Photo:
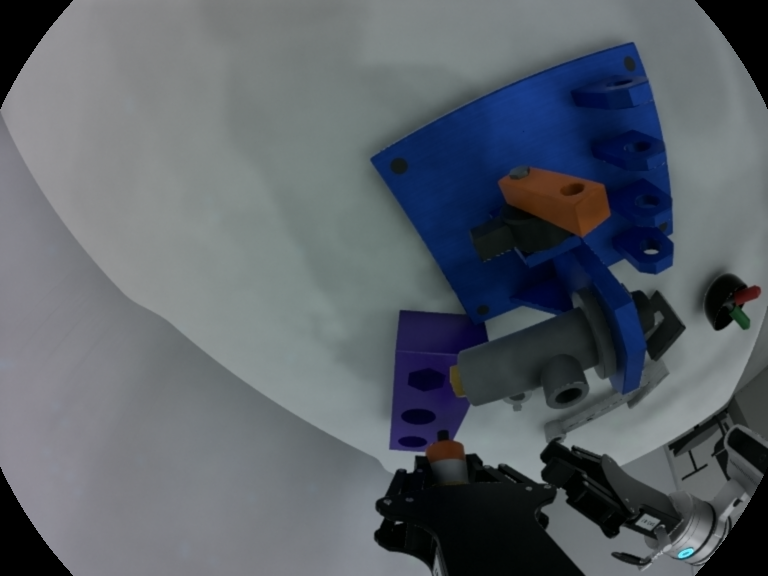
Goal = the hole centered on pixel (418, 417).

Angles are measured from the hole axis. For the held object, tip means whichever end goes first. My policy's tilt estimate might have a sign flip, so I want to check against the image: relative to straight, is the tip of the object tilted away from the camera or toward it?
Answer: The tip is tilted away from the camera.
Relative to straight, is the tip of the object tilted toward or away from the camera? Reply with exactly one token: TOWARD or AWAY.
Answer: AWAY
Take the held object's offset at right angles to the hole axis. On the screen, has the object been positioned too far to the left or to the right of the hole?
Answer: It has been positioned too far to the right.
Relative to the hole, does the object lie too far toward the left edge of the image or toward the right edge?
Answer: It lies too far toward the right edge.
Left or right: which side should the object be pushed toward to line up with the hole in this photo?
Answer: left
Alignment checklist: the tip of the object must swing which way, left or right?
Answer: right
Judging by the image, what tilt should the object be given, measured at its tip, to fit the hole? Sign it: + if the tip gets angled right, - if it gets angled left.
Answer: 5°
